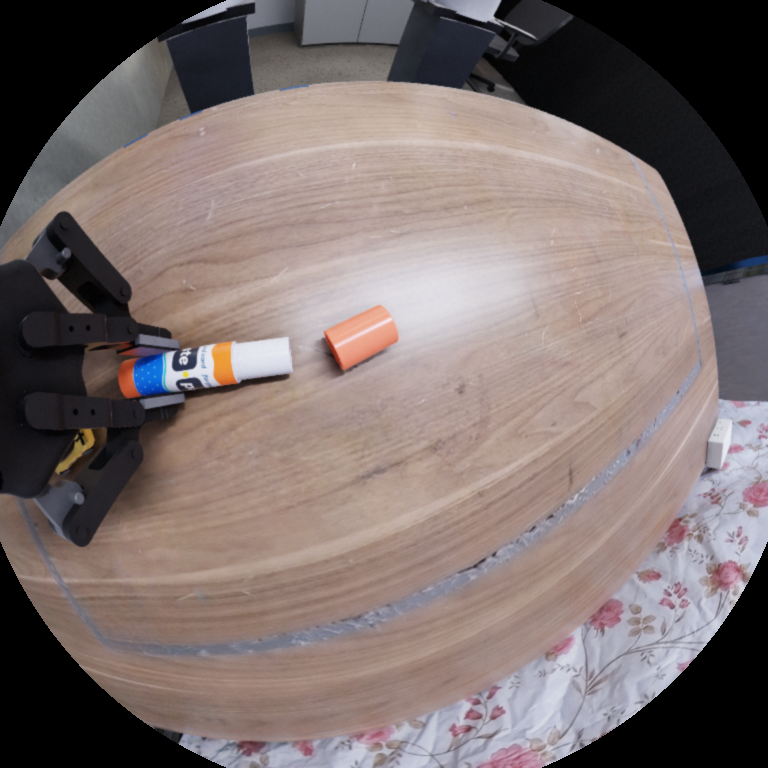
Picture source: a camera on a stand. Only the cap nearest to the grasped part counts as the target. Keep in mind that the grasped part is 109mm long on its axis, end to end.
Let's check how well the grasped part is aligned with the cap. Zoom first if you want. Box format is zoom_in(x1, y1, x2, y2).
zoom_in(150, 290, 370, 510)
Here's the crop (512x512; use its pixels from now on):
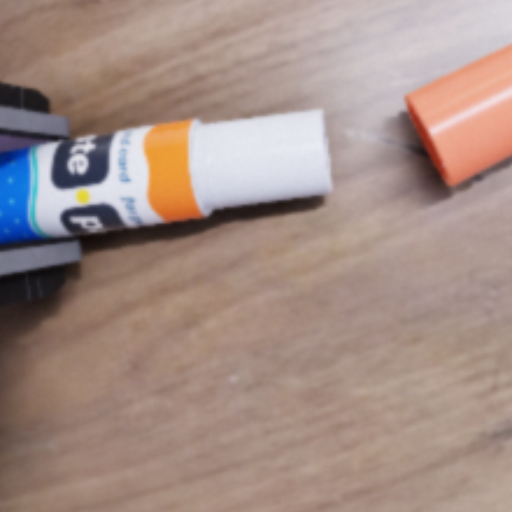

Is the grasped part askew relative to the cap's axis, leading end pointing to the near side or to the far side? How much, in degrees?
Far side, 1 degree

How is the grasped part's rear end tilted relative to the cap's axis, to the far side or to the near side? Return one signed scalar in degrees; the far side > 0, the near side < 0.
-1

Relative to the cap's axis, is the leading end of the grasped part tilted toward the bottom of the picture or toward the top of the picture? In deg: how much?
Down, 21 degrees

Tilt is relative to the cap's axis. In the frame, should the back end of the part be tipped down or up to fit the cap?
down

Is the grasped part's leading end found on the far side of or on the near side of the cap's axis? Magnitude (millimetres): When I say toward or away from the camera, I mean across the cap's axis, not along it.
Hard to tell from this view: somewhere between 7 mm to the near side and 18 mm to the far side. I'd look again from closer, or from another side.
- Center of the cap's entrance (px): (427, 141)
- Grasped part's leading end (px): (326, 151)
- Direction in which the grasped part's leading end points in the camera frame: [0.95, -0.13, 0.27]
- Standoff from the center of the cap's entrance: 23 mm
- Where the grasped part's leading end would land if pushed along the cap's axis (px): (408, 108)
